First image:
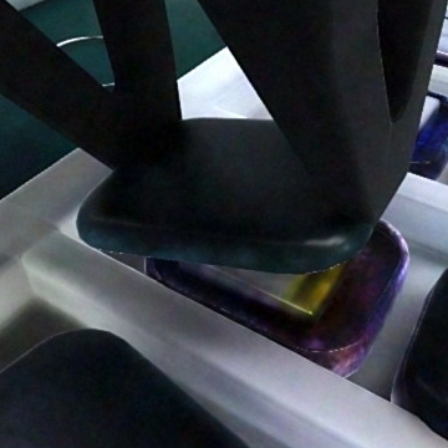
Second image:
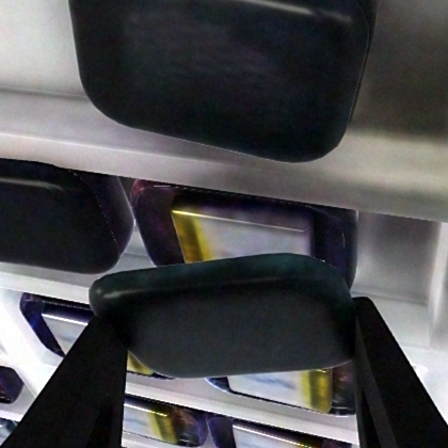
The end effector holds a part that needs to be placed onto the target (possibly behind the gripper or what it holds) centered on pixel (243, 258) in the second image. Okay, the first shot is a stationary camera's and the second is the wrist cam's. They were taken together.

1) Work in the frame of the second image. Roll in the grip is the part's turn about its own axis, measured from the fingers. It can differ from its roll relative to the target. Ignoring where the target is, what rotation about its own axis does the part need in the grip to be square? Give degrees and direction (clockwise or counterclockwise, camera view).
15° clockwise

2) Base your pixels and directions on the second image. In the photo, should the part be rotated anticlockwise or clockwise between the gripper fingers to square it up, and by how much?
It should be rotated 15° clockwise between the fingers.

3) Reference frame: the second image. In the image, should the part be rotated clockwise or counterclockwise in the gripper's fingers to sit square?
clockwise

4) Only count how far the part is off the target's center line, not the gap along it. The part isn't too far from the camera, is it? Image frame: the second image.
No, it isn't.

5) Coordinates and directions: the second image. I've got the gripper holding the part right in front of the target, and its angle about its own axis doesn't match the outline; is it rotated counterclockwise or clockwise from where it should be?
It's rotated 12° counterclockwise from where it should be.

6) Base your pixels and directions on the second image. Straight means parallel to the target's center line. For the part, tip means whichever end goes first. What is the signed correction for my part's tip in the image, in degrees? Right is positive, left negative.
10°

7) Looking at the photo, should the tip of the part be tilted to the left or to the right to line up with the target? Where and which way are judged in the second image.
To the right.

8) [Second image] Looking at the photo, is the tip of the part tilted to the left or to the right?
To the left.
